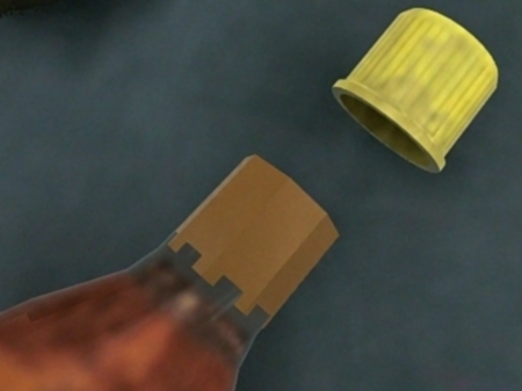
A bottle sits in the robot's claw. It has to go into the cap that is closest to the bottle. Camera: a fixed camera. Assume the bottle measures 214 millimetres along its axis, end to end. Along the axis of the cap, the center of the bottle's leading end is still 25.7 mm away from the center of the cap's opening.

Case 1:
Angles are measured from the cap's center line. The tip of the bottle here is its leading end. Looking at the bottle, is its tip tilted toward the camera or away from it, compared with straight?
away
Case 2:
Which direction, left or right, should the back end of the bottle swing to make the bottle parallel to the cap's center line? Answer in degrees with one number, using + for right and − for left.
2.3
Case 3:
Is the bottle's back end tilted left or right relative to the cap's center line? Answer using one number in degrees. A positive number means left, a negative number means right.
2.3
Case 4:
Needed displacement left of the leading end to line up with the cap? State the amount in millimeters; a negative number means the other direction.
-7.3
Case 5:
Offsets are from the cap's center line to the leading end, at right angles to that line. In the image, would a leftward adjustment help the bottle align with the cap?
No
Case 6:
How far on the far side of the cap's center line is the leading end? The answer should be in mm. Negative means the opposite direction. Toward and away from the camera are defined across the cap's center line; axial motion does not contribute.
-10.8
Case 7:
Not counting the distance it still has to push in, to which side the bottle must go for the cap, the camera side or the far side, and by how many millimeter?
To the far side, 10.8 mm.
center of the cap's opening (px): (384, 130)
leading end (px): (291, 195)
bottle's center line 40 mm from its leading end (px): (149, 355)
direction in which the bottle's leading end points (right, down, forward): [0.62, -0.70, 0.36]
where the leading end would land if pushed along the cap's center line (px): (365, 104)
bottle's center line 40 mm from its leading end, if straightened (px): (165, 352)
